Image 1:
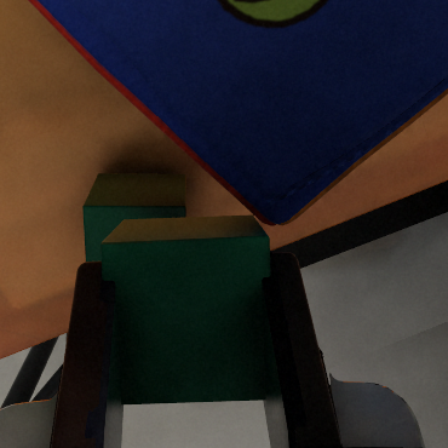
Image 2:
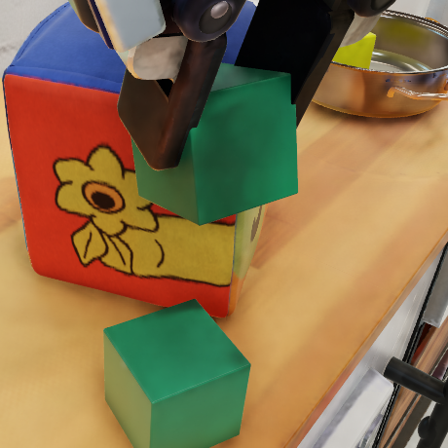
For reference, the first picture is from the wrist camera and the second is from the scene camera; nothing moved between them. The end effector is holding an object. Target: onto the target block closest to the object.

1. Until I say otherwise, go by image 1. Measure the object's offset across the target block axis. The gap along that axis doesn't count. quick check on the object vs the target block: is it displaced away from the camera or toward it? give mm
toward the camera, 12.7 mm
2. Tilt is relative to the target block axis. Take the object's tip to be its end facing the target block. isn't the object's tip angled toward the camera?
no
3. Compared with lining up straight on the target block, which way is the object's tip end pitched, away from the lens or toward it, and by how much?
Away from the lens, 15°
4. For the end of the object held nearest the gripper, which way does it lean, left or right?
left
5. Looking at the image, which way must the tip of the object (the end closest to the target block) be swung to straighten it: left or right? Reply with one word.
left
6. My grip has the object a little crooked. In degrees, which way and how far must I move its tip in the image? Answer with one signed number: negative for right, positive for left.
3°
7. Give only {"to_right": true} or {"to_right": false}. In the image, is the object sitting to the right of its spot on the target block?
{"to_right": true}
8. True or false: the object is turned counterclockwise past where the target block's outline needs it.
True
